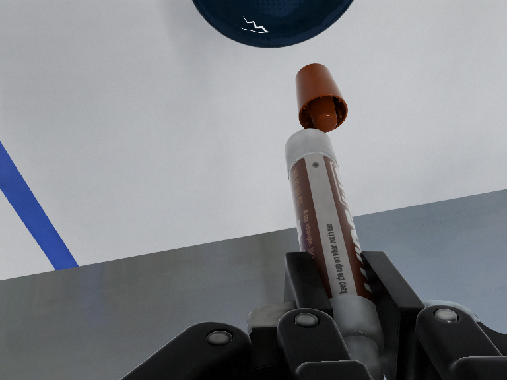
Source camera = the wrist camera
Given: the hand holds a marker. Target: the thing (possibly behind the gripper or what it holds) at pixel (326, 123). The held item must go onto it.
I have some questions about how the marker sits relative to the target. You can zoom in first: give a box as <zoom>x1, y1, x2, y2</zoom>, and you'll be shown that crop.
<zoom>250, 70, 400, 220</zoom>
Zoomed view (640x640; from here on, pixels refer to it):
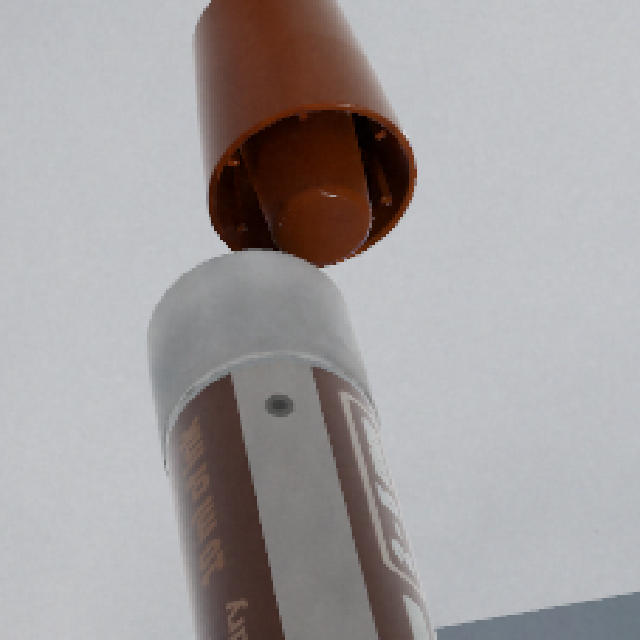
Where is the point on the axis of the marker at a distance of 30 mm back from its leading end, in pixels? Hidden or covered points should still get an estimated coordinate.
x=293, y=548
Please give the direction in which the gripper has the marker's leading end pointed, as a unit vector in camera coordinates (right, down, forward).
[-0.04, -0.60, 0.80]
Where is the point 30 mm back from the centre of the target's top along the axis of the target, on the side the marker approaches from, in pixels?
x=394, y=475
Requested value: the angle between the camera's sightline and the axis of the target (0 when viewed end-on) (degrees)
41°
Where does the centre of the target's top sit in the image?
x=324, y=230
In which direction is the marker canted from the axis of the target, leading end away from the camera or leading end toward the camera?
Away
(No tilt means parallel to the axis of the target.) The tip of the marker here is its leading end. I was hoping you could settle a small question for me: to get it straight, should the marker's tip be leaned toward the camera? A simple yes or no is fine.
Yes
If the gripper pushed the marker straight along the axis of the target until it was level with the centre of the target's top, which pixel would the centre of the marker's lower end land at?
x=237, y=291
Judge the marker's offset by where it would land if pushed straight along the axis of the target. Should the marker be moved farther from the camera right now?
No
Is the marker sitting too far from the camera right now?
Yes
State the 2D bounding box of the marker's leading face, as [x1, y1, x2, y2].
[145, 248, 351, 421]
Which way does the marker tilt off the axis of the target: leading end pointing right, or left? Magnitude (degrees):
Right, 1°
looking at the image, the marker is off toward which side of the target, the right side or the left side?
the left side
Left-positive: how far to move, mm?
-8.6 mm
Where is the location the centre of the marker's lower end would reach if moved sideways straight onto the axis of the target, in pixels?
x=337, y=275
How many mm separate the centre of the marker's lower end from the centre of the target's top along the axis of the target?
5.9 mm
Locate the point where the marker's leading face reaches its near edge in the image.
x=224, y=251
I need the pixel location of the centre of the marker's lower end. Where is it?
x=248, y=336
